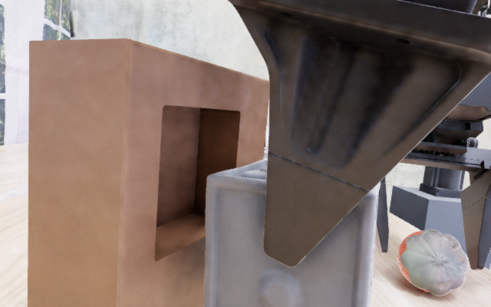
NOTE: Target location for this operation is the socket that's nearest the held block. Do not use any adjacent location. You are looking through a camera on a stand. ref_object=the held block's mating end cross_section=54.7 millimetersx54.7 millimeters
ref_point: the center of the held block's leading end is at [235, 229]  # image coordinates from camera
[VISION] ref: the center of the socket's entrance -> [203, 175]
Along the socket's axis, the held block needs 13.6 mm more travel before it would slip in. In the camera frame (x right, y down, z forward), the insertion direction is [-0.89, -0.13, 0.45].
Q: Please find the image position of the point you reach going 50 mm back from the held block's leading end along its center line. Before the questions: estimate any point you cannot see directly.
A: [358, 250]

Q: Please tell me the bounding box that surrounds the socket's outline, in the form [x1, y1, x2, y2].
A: [154, 104, 240, 262]

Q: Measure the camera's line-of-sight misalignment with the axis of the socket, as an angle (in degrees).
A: 57°

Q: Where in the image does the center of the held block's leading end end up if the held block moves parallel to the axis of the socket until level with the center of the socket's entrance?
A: [208, 222]

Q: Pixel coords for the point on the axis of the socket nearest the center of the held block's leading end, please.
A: [232, 180]

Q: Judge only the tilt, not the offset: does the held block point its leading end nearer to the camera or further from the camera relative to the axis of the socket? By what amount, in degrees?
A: nearer, 3°

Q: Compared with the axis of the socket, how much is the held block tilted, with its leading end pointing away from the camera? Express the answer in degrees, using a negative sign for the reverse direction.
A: -3

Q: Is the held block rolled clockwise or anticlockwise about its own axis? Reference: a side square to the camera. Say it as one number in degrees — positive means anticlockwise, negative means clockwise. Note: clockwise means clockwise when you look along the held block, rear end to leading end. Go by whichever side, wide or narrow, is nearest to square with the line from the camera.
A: 20

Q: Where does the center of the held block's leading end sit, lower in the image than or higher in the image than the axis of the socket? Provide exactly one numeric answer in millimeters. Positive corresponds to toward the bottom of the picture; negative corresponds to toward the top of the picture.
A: 18.9

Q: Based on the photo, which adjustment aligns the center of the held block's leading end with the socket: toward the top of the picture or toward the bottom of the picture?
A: up

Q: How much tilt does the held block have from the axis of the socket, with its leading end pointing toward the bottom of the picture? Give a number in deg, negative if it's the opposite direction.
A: 4

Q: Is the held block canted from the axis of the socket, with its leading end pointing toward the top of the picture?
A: no

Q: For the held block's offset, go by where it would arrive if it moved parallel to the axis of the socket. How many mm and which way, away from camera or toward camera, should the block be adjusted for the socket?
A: 12.6 mm toward the camera.

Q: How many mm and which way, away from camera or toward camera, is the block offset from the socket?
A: 12.6 mm away from the camera.
